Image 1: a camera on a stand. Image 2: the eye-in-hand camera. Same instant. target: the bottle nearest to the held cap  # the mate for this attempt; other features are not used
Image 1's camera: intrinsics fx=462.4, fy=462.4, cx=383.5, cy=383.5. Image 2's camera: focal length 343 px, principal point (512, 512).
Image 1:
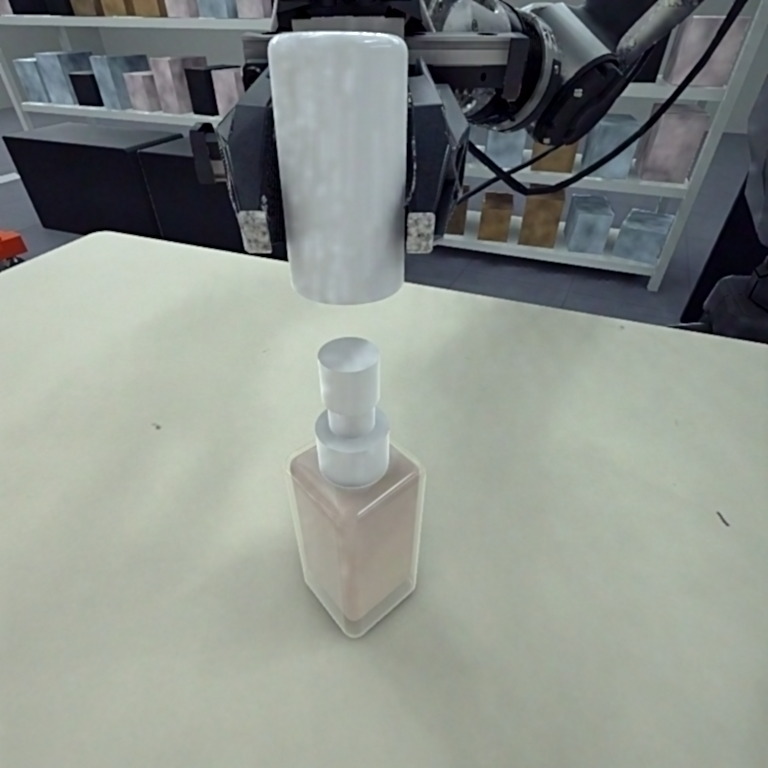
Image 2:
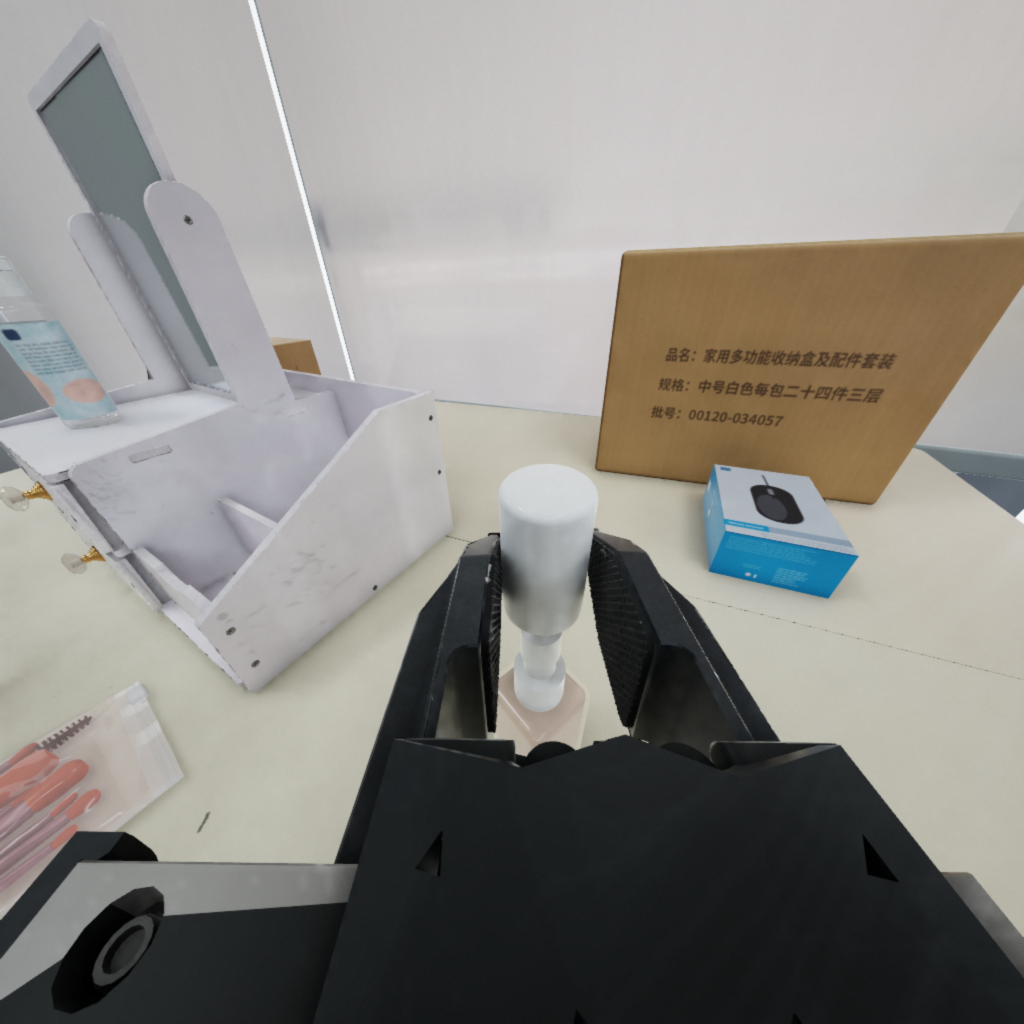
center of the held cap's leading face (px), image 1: (347, 282)
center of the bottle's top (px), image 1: (348, 350)
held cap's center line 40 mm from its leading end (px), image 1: (338, 55)
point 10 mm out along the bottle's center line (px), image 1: (346, 312)
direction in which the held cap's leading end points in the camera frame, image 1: [-0.01, 0.83, 0.56]
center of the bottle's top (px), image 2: (541, 625)
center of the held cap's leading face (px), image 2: (542, 601)
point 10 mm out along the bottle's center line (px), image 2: (542, 605)
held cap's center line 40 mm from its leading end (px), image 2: (547, 494)
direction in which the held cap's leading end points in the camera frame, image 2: [0.02, 0.78, 0.62]
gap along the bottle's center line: 16 mm
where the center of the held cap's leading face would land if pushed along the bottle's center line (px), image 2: (540, 633)
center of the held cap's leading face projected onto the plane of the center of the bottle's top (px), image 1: (350, 343)
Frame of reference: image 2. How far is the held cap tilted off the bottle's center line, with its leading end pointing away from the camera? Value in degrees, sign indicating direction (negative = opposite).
4.4
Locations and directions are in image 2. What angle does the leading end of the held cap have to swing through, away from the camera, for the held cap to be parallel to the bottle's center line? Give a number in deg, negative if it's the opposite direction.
-4.4
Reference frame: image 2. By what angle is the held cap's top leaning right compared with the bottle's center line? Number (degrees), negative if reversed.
0.5
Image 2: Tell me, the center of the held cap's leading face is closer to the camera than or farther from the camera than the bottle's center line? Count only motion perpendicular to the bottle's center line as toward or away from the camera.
closer
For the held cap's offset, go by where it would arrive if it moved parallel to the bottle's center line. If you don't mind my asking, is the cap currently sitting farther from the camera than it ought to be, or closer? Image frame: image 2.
closer
